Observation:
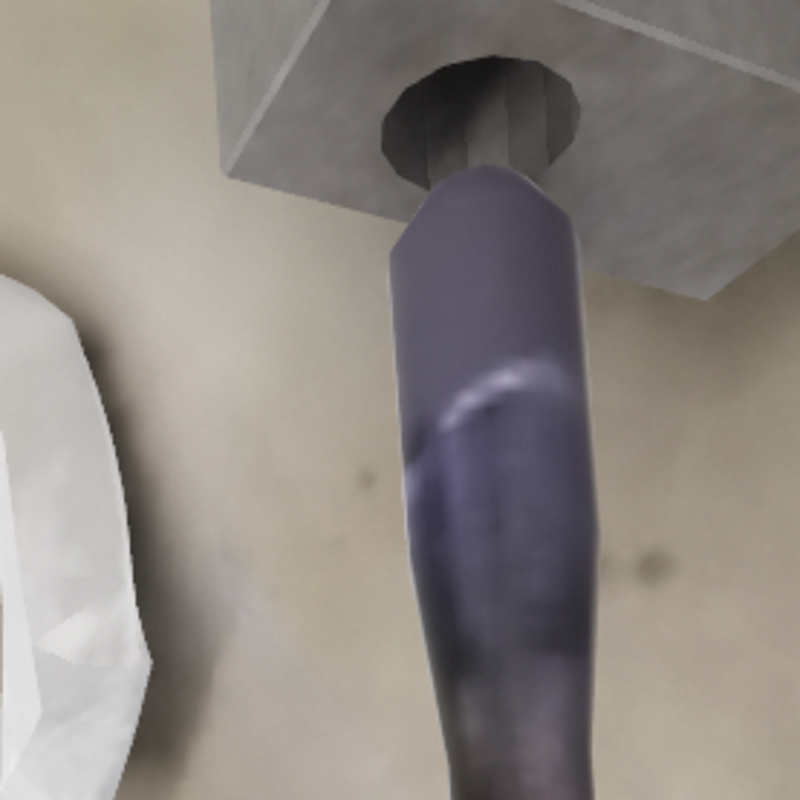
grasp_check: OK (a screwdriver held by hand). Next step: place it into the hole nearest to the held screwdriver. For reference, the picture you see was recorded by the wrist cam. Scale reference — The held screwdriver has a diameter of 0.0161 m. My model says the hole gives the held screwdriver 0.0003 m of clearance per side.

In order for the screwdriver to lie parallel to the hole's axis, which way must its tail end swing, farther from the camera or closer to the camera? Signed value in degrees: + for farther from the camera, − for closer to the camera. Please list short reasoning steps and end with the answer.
Leading end at [478, 206]
30 mm back along its center line: [503, 567]
If it were straight, that would be at [499, 575]
The difference has a component of 7.6 px closer to the camera
At about 4.14 px/mm, that's 7.6 / 4.14 = 1.8 mm
Its tail end leans asin(1.8 / 30) = 3° that way, so its leading end points farther from the camera
Answer: +3
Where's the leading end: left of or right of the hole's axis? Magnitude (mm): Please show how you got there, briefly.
Leading end at [478, 206], hole at [479, 130]
Gap along the axis ≈ 6.2 mm
Pushed straight in, it lands at [474, 129]
Its miss has a component of 5.2 px left
Scale that way ≈ 12.26 px/mm
Offset = 5.2 / 12.26 = 0.4 mm
Answer: left, 0.4 mm
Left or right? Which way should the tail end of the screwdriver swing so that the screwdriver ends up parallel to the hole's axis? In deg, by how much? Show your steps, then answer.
Leading end at [478, 206]
30 mm back along its center line: [503, 567]
If it were straight, that would be at [499, 575]
The difference has a component of 5.2 px right
At about 12.13 px/mm, that's 5.2 / 12.13 = 0.4 mm
Its tail end leans asin(0.4 / 30) = 1° that way, so its leading end points left
Answer: left, 1°
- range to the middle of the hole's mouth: 13.6 cm
